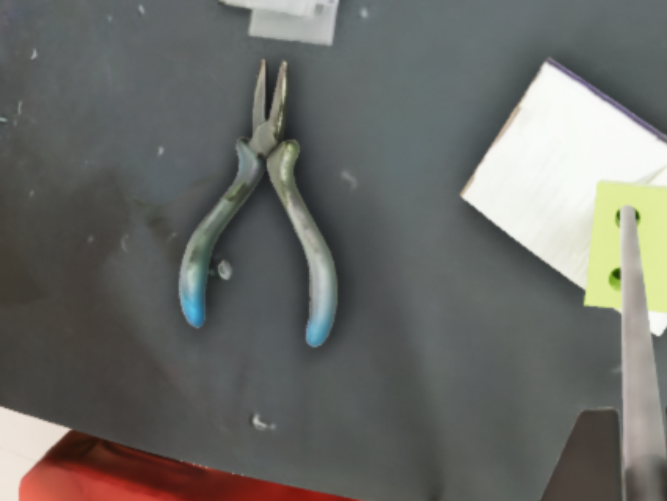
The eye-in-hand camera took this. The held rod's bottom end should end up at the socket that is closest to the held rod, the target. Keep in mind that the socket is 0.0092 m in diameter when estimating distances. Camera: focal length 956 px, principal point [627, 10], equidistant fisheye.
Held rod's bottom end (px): [627, 212]
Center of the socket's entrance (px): [627, 218]
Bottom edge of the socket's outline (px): [627, 231]
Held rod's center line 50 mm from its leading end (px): [629, 237]
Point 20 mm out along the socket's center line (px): [626, 222]
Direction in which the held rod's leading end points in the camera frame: [-0.01, 0.07, 1.00]

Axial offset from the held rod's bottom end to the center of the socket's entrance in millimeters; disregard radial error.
Unclear from nearly end-on: roughly 3 to 39 mm. A look from the side would help.
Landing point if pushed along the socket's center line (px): [628, 207]
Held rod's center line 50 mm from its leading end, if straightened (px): [625, 223]

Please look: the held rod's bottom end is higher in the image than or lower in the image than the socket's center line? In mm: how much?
Higher, 3.9 mm

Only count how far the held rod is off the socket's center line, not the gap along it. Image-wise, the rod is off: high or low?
High

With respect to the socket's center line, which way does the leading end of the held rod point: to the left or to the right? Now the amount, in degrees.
Left, 1 degree

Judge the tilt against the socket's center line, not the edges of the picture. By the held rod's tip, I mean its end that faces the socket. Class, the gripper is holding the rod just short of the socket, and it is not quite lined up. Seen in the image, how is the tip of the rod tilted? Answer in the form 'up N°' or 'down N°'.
up 5°

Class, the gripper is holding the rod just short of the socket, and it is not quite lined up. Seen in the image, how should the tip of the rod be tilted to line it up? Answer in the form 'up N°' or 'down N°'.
down 5°
